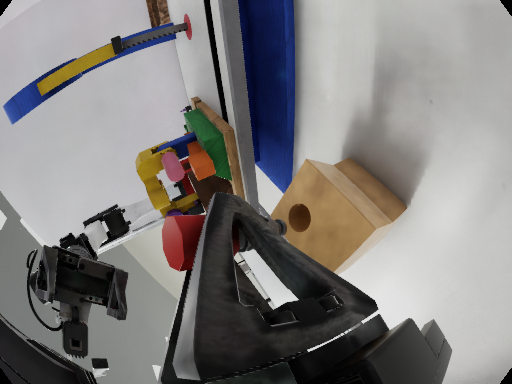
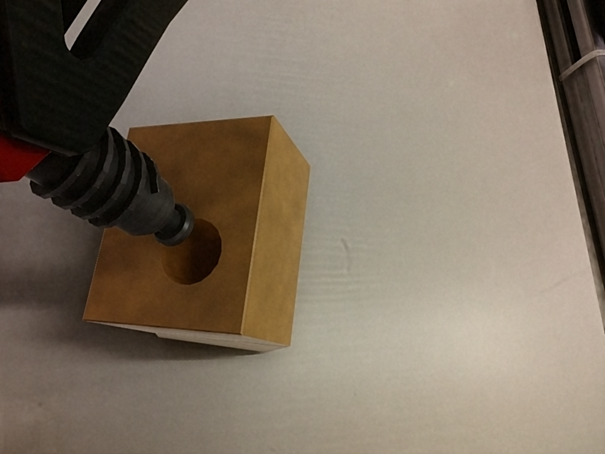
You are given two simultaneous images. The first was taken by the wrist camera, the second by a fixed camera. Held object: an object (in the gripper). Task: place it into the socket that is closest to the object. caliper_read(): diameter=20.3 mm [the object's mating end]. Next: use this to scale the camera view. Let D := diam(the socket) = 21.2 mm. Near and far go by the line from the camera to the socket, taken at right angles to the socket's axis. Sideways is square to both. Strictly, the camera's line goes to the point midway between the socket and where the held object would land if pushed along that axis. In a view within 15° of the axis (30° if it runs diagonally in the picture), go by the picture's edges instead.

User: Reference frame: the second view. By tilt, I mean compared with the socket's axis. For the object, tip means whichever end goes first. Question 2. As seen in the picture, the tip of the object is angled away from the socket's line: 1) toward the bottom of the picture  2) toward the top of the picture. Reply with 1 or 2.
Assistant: 1
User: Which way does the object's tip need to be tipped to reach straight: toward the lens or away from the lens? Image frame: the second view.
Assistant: Away from the lens, by 6°.
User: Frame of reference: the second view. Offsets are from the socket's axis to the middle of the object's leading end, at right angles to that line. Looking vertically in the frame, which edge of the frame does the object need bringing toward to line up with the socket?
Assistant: The bottom edge
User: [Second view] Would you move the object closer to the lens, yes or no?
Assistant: No
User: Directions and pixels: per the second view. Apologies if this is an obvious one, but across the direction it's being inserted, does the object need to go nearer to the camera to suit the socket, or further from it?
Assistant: further
